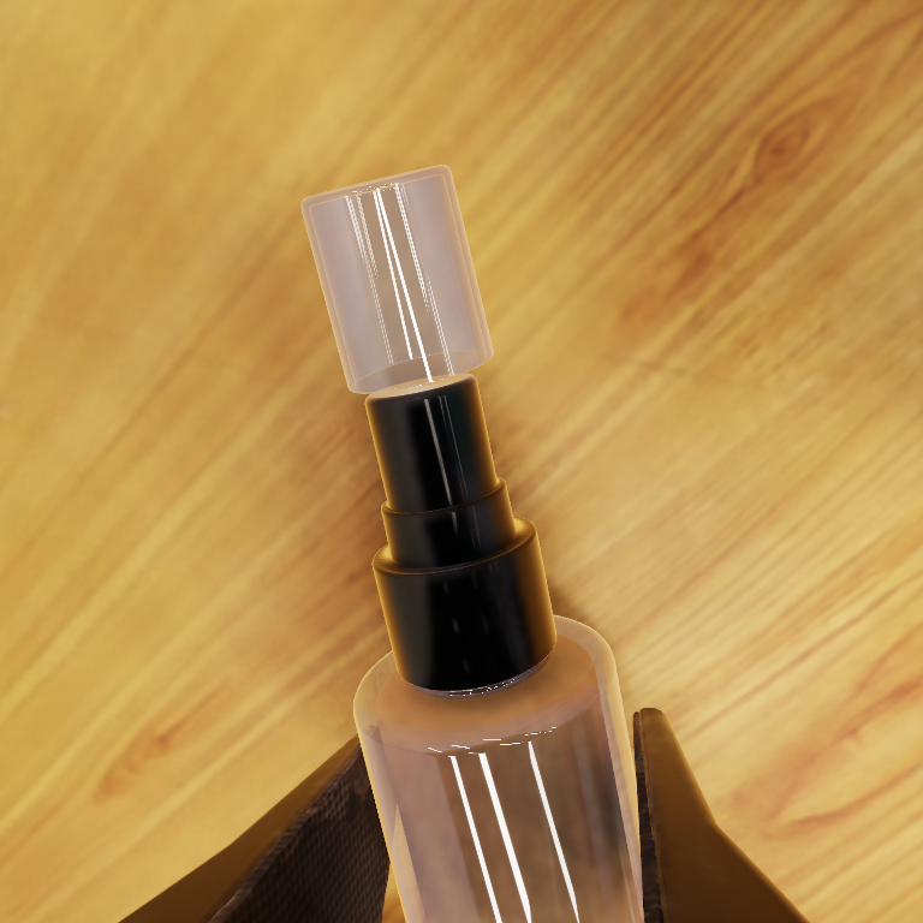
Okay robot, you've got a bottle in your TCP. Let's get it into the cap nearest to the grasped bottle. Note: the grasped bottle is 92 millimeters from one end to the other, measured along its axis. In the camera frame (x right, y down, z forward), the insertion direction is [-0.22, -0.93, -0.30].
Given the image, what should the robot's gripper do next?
Swing the bottle's back end 4.9 deg to the far side, pivoting on its leading end. Shift the bottle 1.9 mm to the far side. Then guide it straight in.
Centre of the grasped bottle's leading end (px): (419, 385)
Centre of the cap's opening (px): (421, 370)
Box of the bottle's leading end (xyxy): [363, 371, 475, 399]
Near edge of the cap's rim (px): (424, 383)
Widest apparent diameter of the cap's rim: 136 px
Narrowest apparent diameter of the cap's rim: 26 px
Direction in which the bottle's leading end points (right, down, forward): [-0.20, -0.96, -0.22]
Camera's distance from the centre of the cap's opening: 11.4 cm
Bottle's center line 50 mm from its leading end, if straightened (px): (501, 711)
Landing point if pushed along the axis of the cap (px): (416, 374)
